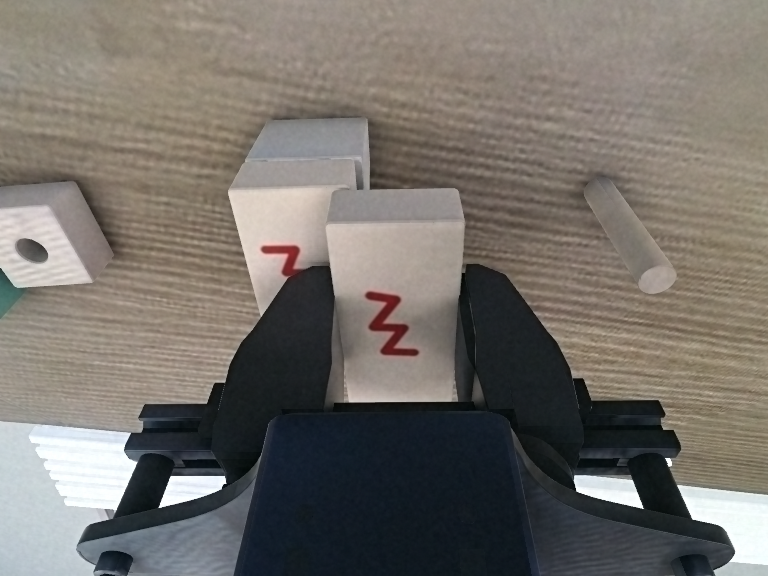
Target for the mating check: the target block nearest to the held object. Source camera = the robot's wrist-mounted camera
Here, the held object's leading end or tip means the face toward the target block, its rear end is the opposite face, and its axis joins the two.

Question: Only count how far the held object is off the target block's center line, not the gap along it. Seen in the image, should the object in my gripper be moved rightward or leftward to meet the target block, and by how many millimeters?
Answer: Leftward, 24.1 mm
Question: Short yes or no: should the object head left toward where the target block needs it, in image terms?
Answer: Yes
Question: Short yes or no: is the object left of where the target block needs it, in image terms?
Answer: No
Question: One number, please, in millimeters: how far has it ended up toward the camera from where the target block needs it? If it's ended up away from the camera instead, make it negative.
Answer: +3.8 mm
